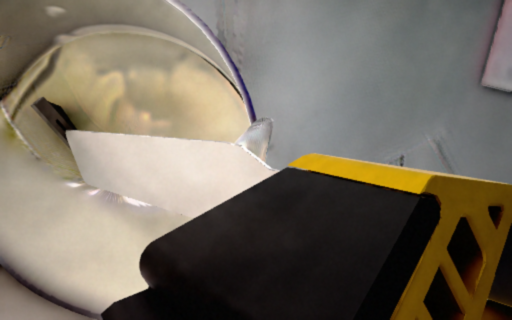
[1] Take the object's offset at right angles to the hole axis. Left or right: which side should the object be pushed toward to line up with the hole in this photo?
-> right

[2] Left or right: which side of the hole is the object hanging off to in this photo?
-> left

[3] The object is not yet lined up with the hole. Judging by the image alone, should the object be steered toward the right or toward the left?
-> Toward the right

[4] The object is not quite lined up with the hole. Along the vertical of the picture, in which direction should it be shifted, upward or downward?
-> Upward

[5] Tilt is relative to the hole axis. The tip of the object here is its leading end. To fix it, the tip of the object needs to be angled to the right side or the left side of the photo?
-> It needs to be angled to the right side.

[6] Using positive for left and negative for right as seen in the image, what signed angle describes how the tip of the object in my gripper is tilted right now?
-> 4°

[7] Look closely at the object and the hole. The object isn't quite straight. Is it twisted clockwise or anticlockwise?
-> clockwise

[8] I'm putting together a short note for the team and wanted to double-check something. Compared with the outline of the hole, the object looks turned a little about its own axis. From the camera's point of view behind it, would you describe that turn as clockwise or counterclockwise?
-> Clockwise

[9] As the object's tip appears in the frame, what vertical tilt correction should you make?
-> Tip tilted down

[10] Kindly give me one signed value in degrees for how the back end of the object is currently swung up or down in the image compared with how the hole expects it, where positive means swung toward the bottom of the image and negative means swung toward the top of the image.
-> +2°

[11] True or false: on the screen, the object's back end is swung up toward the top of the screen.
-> False
